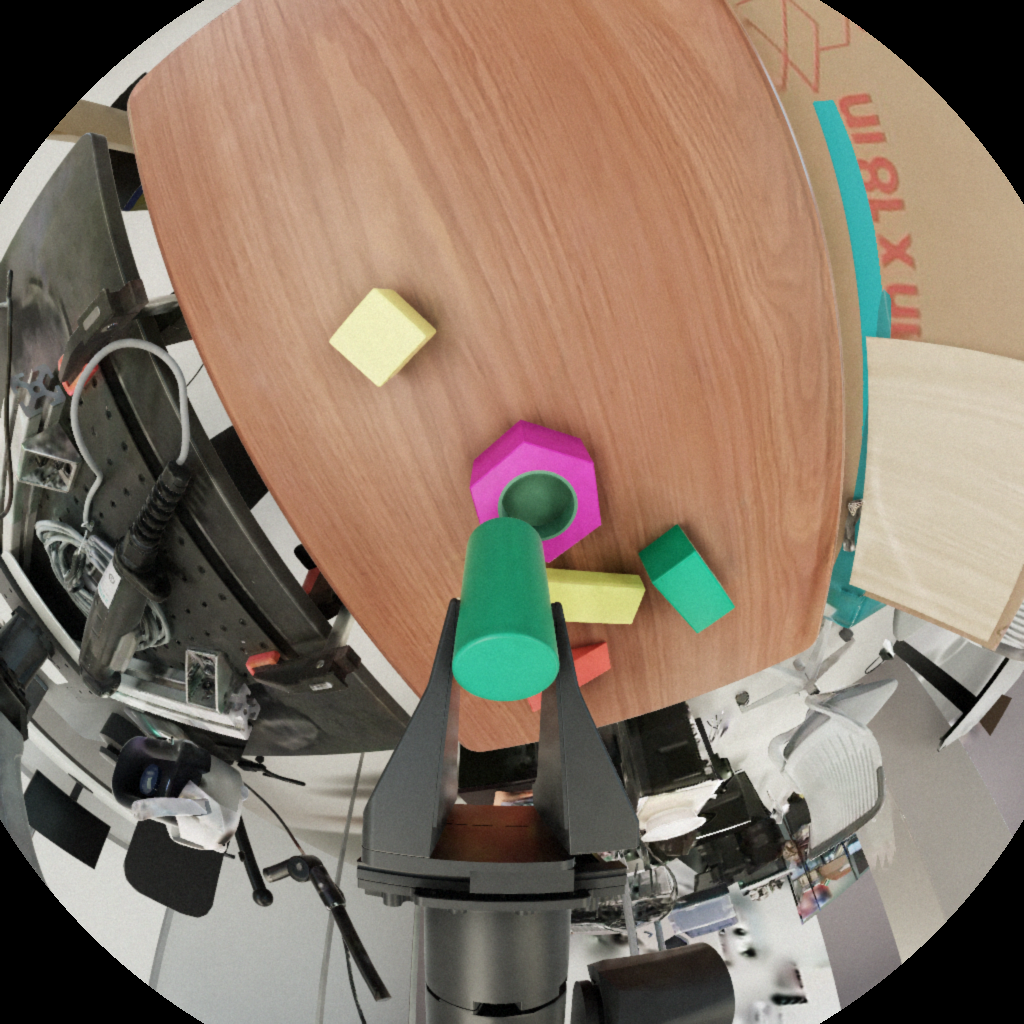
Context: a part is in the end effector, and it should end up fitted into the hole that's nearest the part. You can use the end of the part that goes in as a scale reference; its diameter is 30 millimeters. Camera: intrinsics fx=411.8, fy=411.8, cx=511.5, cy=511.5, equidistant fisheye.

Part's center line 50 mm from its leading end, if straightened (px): (506, 643)
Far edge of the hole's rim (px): (540, 538)
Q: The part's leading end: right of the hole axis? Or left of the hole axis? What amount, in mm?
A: Left, 15.2 mm
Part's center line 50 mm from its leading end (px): (506, 642)
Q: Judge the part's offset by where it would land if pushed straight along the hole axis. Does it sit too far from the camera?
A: Yes.
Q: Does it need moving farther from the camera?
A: No.
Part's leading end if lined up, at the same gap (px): (542, 536)
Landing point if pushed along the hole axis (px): (504, 519)
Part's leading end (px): (504, 549)
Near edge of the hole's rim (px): (535, 473)
